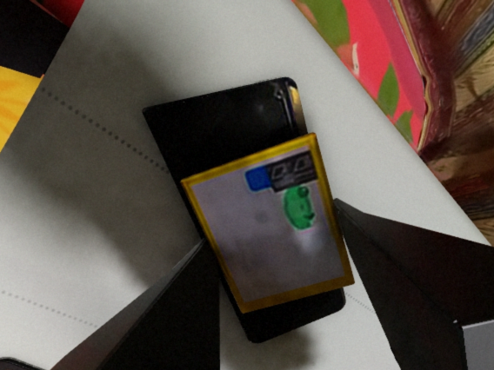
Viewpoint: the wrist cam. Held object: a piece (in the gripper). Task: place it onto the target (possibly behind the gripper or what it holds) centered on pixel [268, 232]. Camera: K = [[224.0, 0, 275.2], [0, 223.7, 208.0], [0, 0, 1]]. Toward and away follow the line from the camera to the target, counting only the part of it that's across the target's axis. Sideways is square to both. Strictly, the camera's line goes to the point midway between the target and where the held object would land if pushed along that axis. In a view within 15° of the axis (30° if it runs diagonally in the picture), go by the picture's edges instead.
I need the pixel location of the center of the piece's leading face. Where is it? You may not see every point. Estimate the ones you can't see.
[273, 232]
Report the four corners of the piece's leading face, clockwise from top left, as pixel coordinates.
[182, 177], [314, 131], [354, 280], [242, 308]
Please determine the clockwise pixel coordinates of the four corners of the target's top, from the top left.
[139, 110], [294, 65], [348, 308], [251, 348]
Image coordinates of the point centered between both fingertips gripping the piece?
[277, 242]
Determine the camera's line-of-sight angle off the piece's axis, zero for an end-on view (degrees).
24
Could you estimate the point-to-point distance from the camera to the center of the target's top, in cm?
12.8 cm
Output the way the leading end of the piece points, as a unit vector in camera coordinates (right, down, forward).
[0.03, -0.31, 0.95]
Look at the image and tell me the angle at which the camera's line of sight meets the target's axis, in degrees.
25
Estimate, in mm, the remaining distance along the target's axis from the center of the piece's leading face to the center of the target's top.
13 mm
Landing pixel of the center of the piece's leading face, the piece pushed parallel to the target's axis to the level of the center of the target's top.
[269, 223]
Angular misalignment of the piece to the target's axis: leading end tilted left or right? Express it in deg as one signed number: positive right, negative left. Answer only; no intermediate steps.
+13
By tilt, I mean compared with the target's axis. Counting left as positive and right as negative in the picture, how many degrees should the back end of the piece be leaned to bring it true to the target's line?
-13°
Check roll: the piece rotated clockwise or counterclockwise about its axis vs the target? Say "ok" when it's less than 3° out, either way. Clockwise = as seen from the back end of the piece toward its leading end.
ok
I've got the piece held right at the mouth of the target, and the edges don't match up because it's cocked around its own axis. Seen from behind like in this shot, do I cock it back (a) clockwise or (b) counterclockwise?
a
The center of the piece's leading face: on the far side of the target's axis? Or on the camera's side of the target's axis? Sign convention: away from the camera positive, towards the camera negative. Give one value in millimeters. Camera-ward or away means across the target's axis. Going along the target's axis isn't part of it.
-5
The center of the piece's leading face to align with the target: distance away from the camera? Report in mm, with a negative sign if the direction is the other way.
+5
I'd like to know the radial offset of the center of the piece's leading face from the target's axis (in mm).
6
